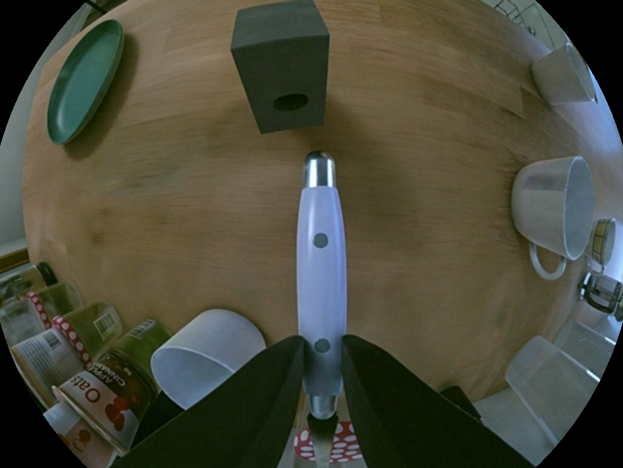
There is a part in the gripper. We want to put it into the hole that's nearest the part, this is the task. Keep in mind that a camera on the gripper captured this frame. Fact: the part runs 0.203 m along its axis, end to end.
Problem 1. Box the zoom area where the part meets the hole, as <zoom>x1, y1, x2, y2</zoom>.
<zoom>160, 30, 440, 310</zoom>
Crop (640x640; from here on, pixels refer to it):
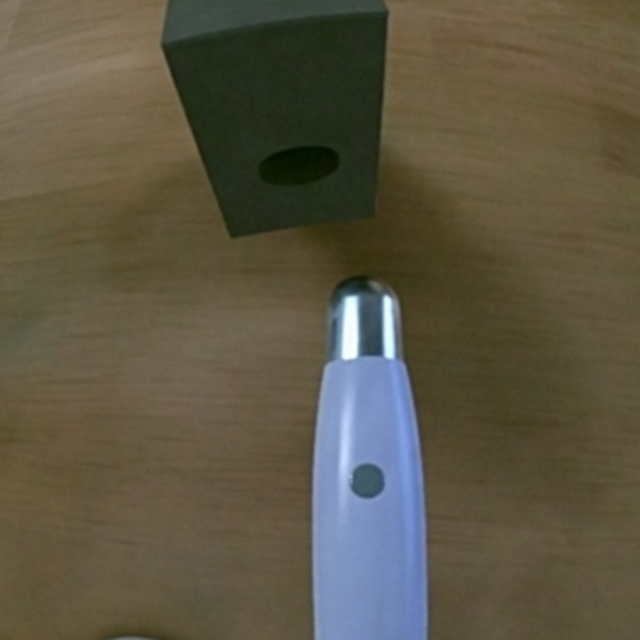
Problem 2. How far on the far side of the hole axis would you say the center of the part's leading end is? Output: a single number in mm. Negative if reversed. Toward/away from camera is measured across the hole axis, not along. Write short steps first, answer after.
Leading end at [362, 278], hole at [298, 166]
Gap along the axis ≈ 34.2 mm
Pushed straight in, it lands at [335, 146]
Its miss has a component of 13.6 px toward the camera
Scale that way ≈ 3.08 px/mm
Offset = 13.6 / 3.08 = 4.4 mm
Answer: -4.4
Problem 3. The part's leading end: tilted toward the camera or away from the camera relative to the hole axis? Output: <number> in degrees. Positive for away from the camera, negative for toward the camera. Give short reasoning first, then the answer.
If it were straight, the part would be seen about 60° from end-on
It's seen about 57° from end-on
Its rear end leans 60 - 57 = 3° toward the camera, so its leading end points away from the camera
Answer: 3
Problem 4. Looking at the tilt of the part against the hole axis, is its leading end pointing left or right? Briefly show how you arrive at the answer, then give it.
Leading end at [362, 278]
50 mm back along its center line: [369, 567]
If it were straight, that would be at [411, 563]
The difference has a component of 42.0 px left
At about 6.48 px/mm, that's 42.0 / 6.48 = 6.5 mm
Its rear end leans asin(6.5 / 50) = 7° that way, so its leading end points right
Answer: right
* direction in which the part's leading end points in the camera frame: [-0.01, -0.98, 0.21]
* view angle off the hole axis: 47°
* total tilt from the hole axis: 8°
